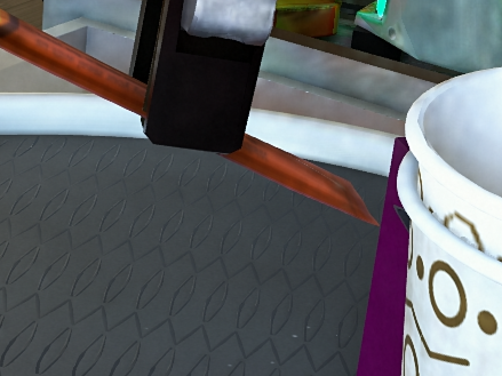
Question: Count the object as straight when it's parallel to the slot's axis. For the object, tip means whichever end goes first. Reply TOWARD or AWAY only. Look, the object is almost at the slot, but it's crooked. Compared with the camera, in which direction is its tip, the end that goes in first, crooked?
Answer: AWAY

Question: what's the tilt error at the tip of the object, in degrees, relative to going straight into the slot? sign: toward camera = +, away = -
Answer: -6.2°

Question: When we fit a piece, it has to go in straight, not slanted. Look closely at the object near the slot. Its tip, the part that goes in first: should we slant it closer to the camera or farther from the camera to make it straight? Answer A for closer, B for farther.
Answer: A

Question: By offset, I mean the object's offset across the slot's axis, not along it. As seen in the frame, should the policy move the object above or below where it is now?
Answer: Below

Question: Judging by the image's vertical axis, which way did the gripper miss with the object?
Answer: Up

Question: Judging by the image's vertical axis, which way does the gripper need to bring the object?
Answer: Down

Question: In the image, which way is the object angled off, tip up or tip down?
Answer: Tip down

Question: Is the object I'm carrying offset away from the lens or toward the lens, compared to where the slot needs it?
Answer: It's offset toward the lens.

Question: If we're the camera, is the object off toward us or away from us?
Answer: toward us

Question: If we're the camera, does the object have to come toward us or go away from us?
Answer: away from us
